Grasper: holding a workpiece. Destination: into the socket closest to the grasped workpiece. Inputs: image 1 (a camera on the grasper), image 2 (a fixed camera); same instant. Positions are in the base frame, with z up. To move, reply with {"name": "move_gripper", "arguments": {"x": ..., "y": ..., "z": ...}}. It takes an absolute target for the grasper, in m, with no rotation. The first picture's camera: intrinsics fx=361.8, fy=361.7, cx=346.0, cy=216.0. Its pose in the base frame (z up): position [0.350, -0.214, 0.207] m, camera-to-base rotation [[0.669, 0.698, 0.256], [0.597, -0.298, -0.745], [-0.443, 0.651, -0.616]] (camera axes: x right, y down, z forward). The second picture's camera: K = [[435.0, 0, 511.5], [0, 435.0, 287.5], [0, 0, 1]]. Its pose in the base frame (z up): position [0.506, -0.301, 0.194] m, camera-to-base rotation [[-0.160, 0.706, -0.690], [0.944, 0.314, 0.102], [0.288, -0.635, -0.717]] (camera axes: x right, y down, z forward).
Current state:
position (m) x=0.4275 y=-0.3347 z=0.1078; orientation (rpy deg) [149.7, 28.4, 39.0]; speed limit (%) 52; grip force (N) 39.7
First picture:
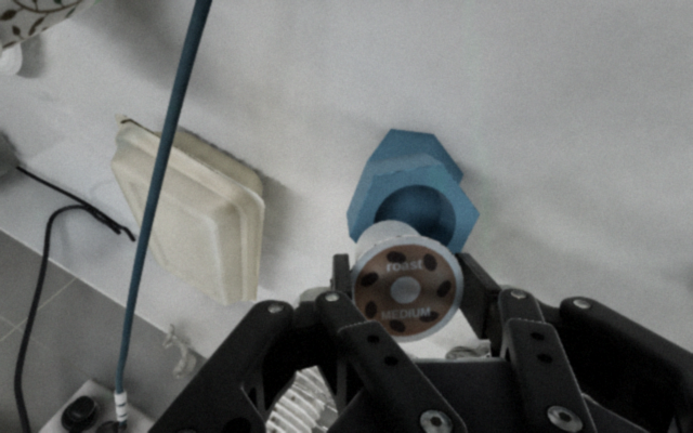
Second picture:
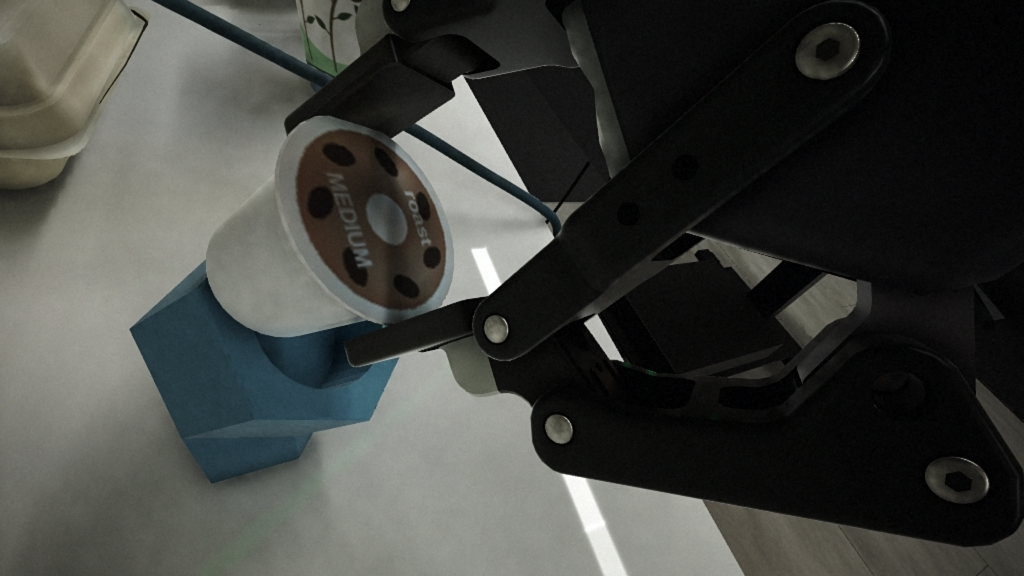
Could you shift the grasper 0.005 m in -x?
{"name": "move_gripper", "arguments": {"x": 0.4225, "y": -0.3347, "z": 0.1078}}
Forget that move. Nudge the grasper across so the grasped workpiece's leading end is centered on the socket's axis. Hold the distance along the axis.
{"name": "move_gripper", "arguments": {"x": 0.4265, "y": -0.3195, "z": 0.0951}}
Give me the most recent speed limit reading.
52%
